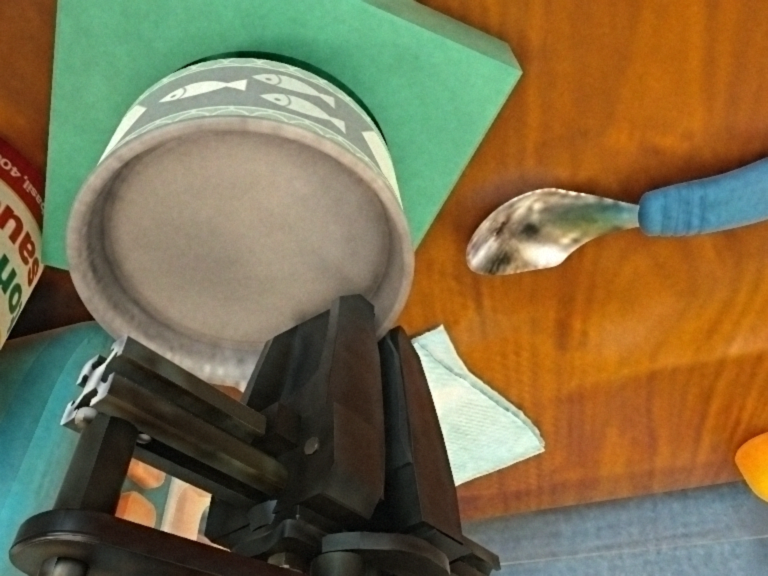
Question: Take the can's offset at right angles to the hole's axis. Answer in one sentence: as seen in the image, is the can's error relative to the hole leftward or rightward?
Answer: Its error is leftward.

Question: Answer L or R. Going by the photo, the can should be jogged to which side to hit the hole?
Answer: R

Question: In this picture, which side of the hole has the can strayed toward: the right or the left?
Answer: It has strayed toward the left.

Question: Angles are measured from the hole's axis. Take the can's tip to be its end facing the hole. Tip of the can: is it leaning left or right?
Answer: Left.

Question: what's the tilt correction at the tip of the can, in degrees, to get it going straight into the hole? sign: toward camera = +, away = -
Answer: +3.6°

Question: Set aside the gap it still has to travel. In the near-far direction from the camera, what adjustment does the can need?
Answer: Move it farther from the camera.

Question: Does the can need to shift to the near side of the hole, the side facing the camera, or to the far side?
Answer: far
